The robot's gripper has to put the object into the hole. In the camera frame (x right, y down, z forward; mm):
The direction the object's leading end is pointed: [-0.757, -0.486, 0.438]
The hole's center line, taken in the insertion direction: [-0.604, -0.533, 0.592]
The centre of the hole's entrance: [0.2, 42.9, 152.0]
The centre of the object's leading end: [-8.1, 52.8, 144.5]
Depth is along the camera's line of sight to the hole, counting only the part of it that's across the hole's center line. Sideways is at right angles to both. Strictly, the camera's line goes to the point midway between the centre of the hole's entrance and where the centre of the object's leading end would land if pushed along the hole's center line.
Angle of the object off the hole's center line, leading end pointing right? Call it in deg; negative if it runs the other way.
-10
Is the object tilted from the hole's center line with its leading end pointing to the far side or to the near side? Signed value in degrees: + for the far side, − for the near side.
-8
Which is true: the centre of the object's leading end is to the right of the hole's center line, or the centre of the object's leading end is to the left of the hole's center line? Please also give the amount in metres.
0.0140 m left
